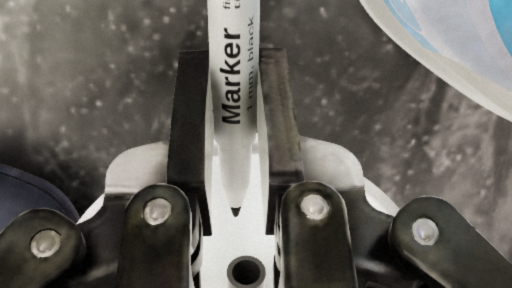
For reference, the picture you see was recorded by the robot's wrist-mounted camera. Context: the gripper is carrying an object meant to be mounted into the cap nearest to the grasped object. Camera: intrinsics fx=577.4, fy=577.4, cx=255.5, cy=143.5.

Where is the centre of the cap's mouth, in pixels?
(246, 272)
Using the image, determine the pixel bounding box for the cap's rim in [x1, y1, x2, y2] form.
[232, 259, 260, 284]
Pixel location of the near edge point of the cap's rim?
(246, 285)
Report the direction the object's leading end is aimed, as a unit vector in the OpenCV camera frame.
[-0.02, 0.68, 0.74]
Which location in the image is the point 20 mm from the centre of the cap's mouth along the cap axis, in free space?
(247, 237)
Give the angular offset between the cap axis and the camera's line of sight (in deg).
31
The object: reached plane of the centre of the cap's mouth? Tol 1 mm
No
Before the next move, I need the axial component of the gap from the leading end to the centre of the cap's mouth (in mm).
28.3
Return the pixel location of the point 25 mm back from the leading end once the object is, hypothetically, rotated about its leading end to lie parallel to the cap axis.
(236, 159)
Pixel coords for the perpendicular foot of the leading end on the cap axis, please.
(247, 221)
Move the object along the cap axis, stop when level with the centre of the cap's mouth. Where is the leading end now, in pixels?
(235, 267)
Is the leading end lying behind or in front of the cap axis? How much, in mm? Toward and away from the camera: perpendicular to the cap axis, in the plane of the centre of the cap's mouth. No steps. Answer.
1.9 mm behind
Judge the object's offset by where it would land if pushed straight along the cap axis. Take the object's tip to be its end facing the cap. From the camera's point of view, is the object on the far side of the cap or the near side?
The far side
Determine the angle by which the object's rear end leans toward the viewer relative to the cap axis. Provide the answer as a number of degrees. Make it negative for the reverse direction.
1
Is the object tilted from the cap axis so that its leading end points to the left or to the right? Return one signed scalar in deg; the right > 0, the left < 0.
1
